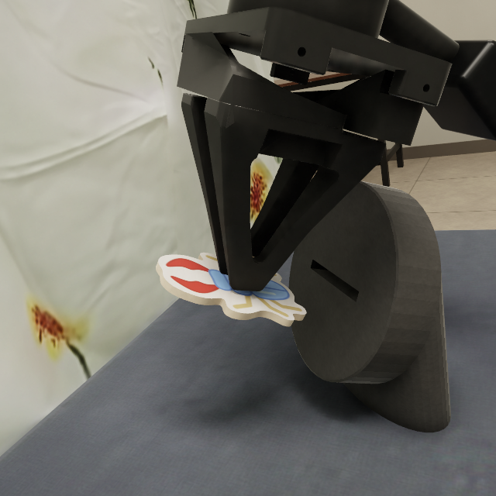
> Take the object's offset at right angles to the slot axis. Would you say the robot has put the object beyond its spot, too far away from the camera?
No
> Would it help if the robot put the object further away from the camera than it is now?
Yes
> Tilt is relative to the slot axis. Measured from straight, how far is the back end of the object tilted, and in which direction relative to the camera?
9°, toward the camera
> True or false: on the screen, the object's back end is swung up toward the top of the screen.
True
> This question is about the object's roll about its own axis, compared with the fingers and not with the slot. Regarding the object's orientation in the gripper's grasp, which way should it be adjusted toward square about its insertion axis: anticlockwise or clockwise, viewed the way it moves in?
Anticlockwise
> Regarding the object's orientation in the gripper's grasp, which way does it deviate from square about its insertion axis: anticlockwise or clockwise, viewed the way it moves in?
Clockwise
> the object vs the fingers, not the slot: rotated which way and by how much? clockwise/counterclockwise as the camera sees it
clockwise, 8°
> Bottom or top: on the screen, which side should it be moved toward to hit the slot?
top
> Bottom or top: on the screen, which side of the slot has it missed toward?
bottom
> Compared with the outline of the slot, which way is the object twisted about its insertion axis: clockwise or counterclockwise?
It's twisted clockwise.
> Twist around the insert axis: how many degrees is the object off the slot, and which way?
13°, clockwise
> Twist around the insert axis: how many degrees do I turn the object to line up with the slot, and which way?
13°, counterclockwise
